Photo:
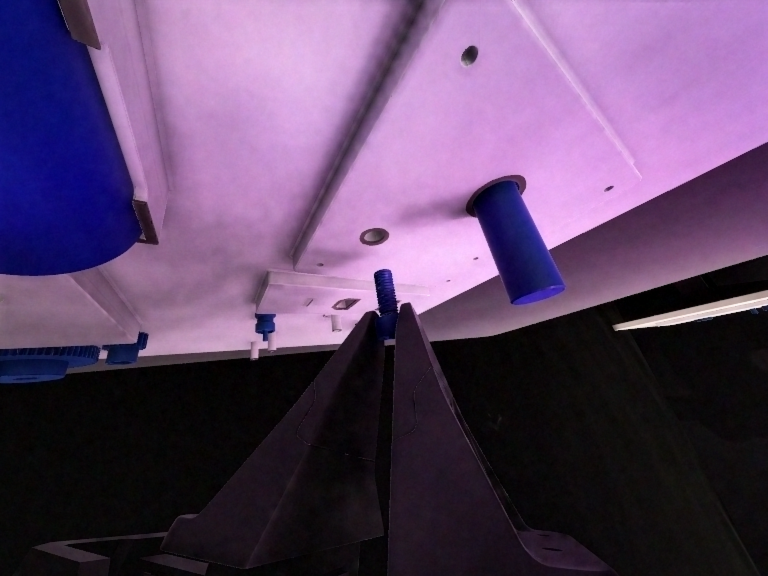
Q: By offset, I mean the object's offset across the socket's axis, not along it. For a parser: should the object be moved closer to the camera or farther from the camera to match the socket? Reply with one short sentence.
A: It should be moved closer to the camera.

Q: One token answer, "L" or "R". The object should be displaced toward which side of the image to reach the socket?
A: L
